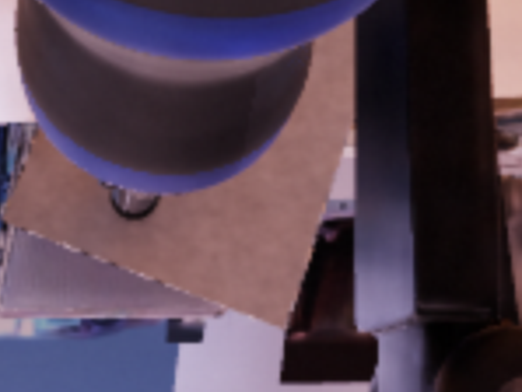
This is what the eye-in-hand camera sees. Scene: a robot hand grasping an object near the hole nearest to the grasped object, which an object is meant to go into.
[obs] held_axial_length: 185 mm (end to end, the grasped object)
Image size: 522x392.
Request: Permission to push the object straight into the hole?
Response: Not yet. Swing the object's back end 9° down in the image, pivoting on its leading end. Then slide it straight in.

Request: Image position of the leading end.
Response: [134, 191]

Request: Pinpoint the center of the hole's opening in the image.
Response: [135, 194]

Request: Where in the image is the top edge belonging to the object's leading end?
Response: [134, 169]

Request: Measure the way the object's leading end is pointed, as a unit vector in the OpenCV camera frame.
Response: [-0.09, 0.44, 0.89]

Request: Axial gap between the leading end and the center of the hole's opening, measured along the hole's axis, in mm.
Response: Unclear from nearly end-on: about 0 to 16 mm. A look from the side would help.

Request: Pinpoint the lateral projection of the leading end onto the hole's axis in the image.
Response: [135, 193]

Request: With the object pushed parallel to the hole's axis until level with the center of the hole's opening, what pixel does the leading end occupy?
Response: [134, 191]
